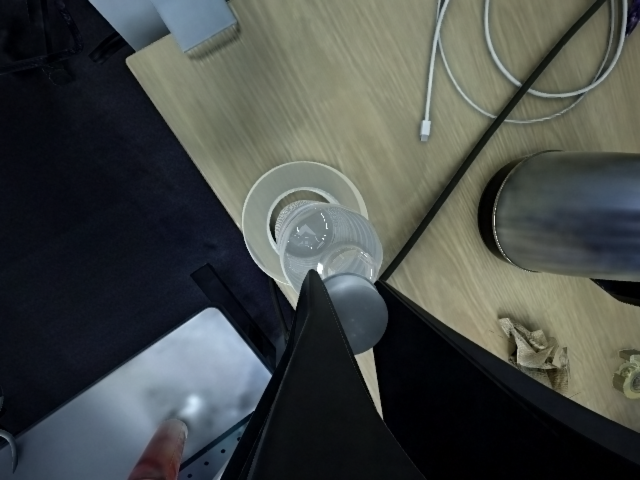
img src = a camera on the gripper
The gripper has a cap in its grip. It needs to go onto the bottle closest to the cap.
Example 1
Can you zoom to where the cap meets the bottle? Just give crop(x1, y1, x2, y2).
crop(240, 200, 400, 360)
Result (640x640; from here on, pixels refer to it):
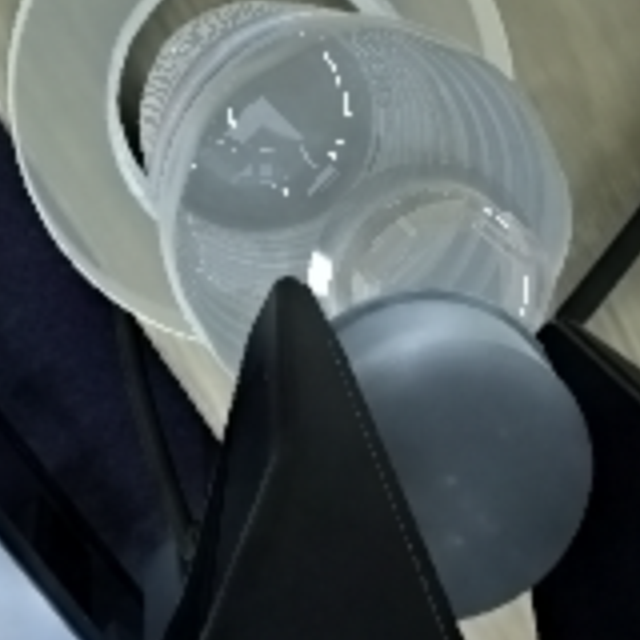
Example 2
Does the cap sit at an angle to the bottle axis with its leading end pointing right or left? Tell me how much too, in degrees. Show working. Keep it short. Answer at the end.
Leading end at (415, 429)
10 mm back along its center line: (444, 478)
If it were straight, that would be at (444, 474)
The difference has a component of 0.1 px right
At about 11.1 px/mm, that's 0.1 / 11.1 = 0.0 mm
Its tail end leans asin(0.0 / 10) = 0° that way
Answer: 0 degrees
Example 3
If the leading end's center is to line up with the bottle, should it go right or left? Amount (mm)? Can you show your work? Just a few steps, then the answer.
Leading end at (415, 429), bottle at (455, 307)
Gap along the axis ≈ 23.1 mm
Pushed straight on, it lands at (364, 352)
Its miss has a component of 90.6 px left
Scale that way ≈ 8.4 px/mm
Offset = 90.6 / 8.4 = 10.8 mm
Answer: 10.8 mm right
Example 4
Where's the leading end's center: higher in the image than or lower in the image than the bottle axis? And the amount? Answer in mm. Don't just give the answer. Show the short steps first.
Leading end at (415, 429), bottle at (455, 307)
Gap along the axis ≈ 23.1 mm
Pushed straight on, it lands at (364, 352)
Its miss has a component of 40.2 px down in the image
Scale that way ≈ 8.32 px/mm
Offset = 40.2 / 8.32 = 4.8 mm
Answer: 4.8 mm lower
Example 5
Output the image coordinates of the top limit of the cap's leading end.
(418, 285)
